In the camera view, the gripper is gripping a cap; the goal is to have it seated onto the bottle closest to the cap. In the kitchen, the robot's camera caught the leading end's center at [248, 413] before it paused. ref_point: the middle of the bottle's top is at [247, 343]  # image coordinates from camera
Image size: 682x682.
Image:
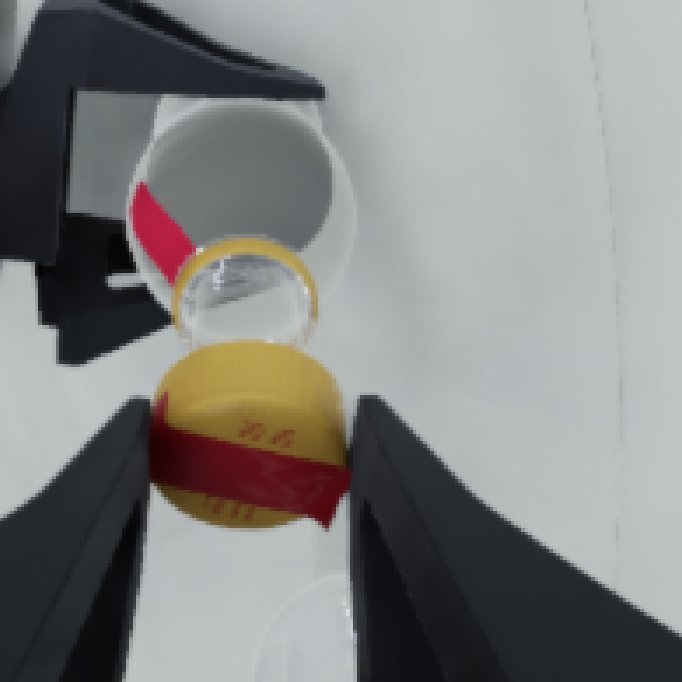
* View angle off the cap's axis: 44°
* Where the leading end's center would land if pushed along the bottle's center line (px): [245, 306]

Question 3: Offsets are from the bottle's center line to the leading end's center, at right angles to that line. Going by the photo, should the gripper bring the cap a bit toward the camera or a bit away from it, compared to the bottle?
A bit away from the camera, 8.4 mm.

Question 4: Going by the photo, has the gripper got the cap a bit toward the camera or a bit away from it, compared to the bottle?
A bit toward the camera, 8.4 mm.
